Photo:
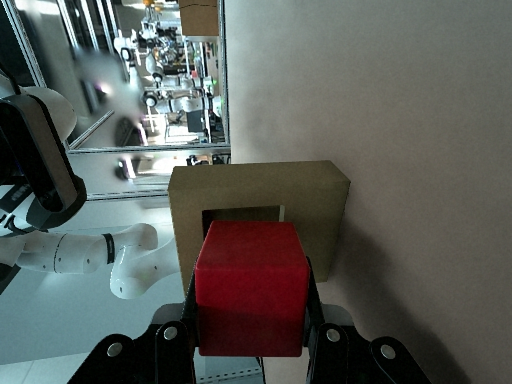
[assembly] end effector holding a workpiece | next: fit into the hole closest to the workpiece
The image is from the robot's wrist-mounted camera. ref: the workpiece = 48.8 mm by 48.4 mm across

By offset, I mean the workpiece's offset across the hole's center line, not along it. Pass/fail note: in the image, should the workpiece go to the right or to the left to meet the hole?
To the left

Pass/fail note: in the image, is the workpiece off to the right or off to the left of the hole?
Off to the right

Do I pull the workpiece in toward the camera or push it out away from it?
Pull it in toward the camera, 2.7 mm.

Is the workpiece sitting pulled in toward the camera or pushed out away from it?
Pushed out away from the camera, 2.7 mm.

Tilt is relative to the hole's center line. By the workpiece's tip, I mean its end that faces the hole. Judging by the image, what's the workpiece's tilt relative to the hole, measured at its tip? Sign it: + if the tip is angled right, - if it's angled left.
6°

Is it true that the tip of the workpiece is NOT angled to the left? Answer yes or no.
yes

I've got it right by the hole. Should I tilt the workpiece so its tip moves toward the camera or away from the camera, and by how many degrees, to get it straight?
Tip toward the camera, 15°

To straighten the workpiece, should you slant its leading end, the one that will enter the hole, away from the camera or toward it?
toward

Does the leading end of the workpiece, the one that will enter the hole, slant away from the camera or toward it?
away
